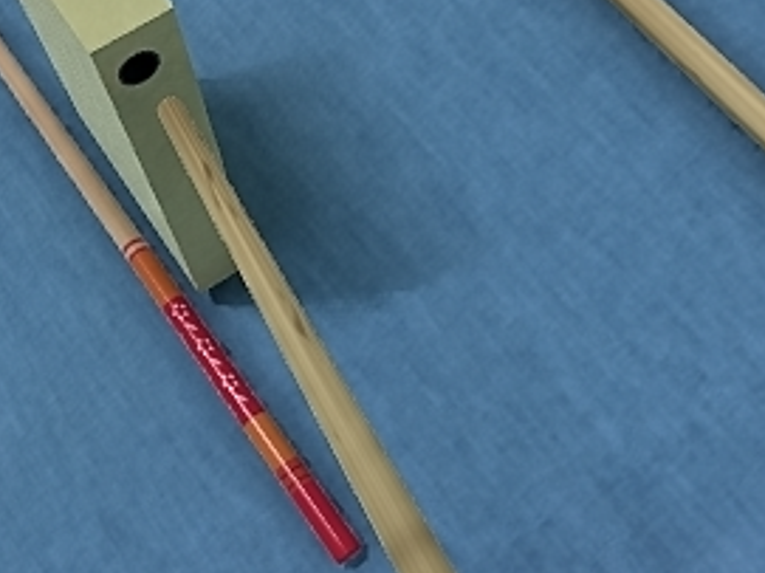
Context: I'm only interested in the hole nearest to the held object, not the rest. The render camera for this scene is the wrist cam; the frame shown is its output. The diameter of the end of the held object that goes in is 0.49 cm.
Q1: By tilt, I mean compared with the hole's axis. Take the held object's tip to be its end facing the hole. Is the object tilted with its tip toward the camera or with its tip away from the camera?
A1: It's tilted 8.2° with its tip away from the camera.
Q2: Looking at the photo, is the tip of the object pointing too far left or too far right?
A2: It's pointing too far right.
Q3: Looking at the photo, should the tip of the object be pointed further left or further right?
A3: It should be pointed further left.
